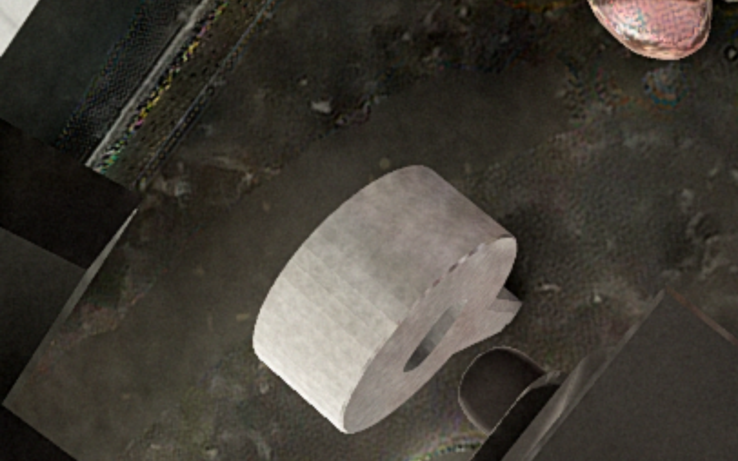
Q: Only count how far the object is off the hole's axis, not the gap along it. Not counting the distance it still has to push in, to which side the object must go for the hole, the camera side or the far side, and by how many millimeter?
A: To the far side, 4.5 mm.
